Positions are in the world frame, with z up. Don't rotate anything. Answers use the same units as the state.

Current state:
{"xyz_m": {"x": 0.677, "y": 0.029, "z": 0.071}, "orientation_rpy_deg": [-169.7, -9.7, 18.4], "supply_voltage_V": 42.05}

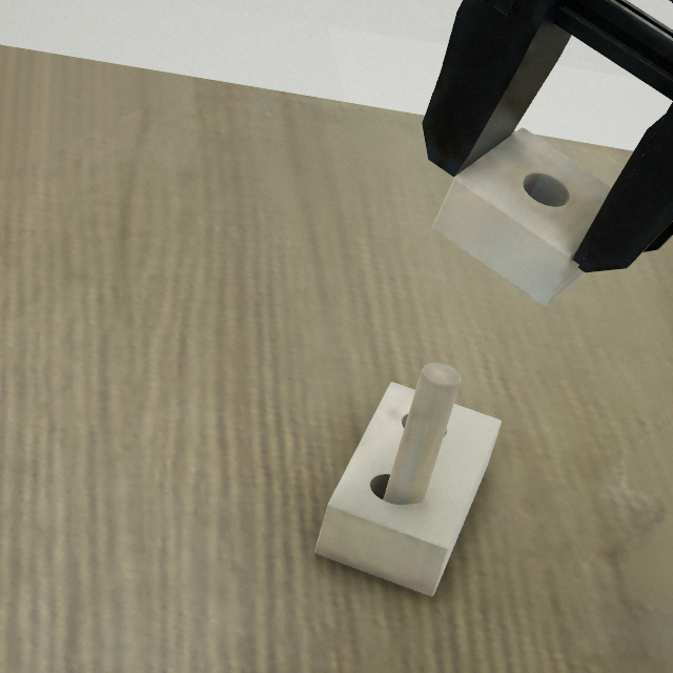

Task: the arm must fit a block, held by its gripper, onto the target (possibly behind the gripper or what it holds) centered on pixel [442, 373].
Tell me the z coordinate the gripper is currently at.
0.071 m
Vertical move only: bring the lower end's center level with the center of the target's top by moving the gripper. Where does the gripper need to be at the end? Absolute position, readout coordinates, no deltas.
{"x": 0.677, "y": 0.029, "z": 0.035}
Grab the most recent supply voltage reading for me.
42.05 V
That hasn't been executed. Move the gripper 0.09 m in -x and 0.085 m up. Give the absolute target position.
{"x": 0.587, "y": 0.029, "z": 0.156}
